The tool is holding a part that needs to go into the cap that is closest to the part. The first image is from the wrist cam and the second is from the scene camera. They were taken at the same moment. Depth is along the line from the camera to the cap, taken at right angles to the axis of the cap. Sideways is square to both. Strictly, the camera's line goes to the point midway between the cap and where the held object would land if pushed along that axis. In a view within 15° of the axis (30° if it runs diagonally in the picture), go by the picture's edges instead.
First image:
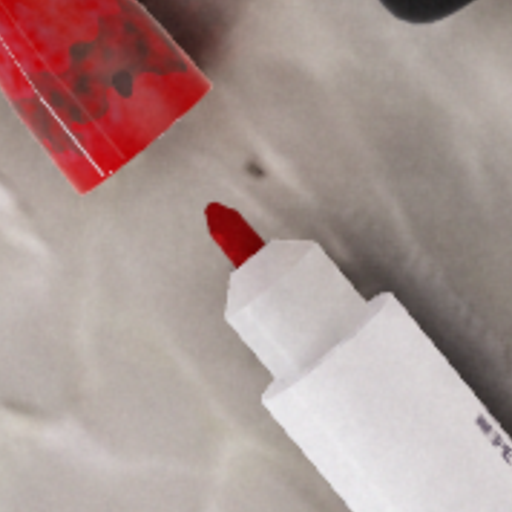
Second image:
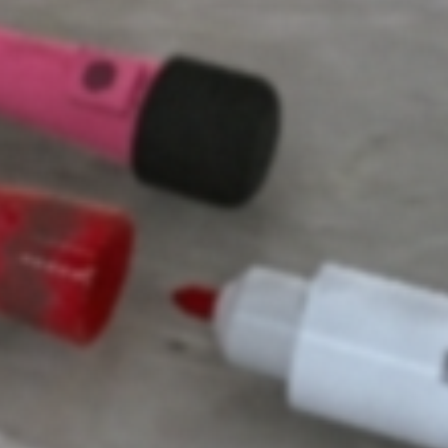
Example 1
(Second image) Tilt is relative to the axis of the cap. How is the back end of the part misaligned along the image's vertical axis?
Tilted up
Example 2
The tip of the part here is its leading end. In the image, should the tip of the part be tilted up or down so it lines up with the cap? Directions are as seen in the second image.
up
